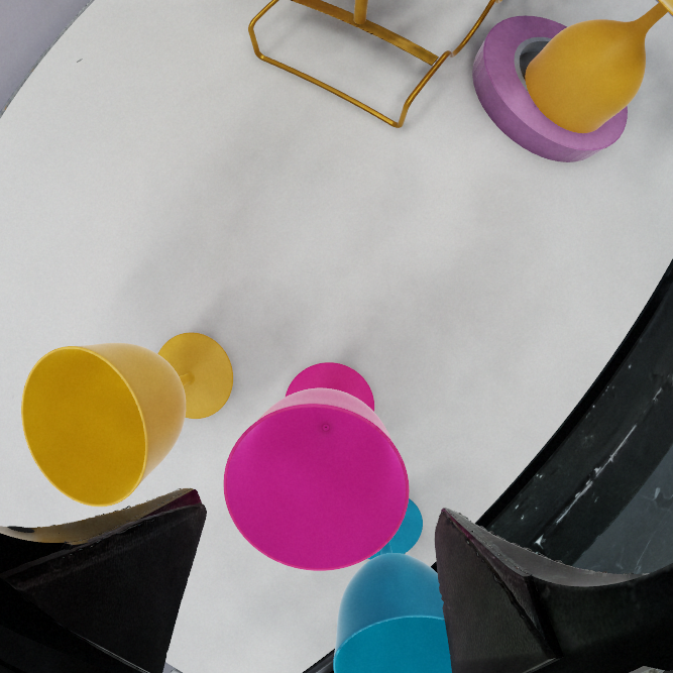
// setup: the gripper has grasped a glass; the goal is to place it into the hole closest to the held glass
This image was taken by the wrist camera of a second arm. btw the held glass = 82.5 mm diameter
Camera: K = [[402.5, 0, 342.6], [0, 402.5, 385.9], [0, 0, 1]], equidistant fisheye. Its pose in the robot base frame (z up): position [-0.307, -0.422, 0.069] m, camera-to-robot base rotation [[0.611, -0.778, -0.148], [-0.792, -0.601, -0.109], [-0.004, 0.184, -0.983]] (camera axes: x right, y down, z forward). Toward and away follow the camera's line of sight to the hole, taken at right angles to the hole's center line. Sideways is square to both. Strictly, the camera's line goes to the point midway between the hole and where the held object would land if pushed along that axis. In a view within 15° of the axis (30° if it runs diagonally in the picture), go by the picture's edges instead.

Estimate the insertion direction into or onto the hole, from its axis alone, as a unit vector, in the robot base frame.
[0.00, 0.00, -1.00]
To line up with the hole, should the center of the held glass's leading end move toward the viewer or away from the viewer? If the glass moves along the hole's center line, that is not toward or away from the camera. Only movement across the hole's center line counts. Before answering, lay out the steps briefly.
Leading end at [567, 92], hole at [561, 77]
Gap along the axis ≈ 1.9 mm
Pushed straight in, it lands at [566, 93]
Its miss has a component of 8.6 px toward the viewer
Scale that way ≈ 0.7 px/mm
Offset = 8.6 / 0.7 = 12.3 mm
So: away
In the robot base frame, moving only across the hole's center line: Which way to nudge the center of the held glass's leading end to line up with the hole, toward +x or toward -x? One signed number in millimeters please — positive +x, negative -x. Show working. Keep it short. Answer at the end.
Move to the right ≈ -13.1 mm, along [-0.07, -1.00, 0.00]
Move away from the viewer ≈ 12.3 mm, along [1.00, -0.07, 0.00]
x: -13.1 × -0.07 + 12.3 × 1.0 = 13.2 mm
So: 13.2
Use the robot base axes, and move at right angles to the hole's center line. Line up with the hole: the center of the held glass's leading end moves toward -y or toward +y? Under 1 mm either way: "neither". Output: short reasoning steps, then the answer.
Move to the right ≈ -13.1 mm, along [-0.07, -1.00, 0.00]
Move away from the viewer ≈ 12.3 mm, along [1.00, -0.07, 0.00]
y: -13.1 × -1.0 + 12.3 × -0.07 = 12.2 mm
So: +y
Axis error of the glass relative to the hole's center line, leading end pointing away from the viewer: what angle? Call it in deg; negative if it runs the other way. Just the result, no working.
1
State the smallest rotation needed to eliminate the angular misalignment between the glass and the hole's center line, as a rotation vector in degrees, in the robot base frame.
[0, 1, 0]
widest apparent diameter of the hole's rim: 95 px
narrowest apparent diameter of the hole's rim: 57 px
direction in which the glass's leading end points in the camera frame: [0.02, -0.19, 0.98]
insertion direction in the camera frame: [0.00, -0.18, 0.98]
